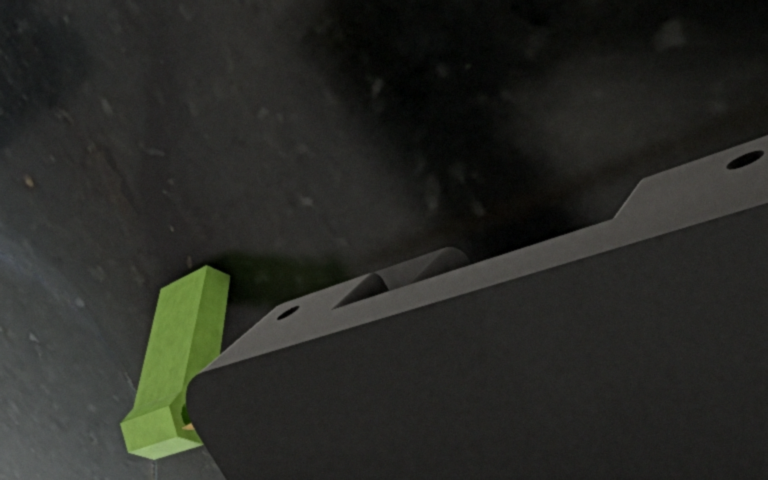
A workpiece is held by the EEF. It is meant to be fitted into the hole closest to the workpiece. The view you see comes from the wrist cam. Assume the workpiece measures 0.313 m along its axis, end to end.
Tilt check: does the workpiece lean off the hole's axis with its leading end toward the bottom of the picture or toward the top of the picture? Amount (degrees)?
Unclear from this view: somewhere between 7° up and 22° down. A closer look or another angle would help.

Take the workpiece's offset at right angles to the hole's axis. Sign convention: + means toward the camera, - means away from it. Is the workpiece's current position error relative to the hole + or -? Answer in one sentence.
The error is +.

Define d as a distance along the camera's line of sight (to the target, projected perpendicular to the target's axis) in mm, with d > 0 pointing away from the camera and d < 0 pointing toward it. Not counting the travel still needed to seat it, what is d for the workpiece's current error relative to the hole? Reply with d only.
-6.3

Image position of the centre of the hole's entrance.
(194, 414)

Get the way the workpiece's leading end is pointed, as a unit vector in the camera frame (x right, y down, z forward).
[-0.71, 0.27, 0.65]

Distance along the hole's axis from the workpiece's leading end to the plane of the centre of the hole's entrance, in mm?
1.0 mm

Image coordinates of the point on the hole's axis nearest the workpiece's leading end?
(196, 413)

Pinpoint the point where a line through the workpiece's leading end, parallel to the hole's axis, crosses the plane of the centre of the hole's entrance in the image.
(180, 428)
